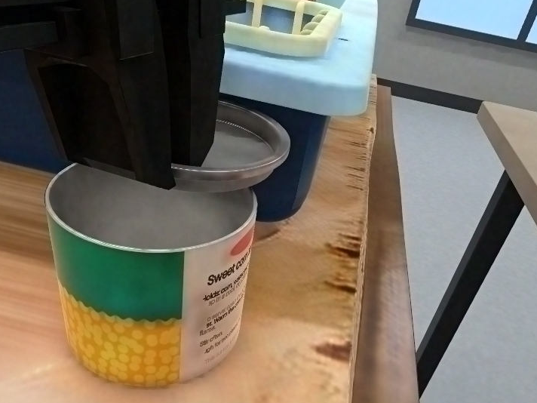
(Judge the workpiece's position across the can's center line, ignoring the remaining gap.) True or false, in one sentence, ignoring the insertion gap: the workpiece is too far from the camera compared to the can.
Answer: True, it is too far from the camera.
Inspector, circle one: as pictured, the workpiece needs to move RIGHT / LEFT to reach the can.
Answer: Left
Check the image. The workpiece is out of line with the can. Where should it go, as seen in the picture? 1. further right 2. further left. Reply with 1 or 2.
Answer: 2
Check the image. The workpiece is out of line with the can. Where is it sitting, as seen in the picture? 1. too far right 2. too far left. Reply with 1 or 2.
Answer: 1
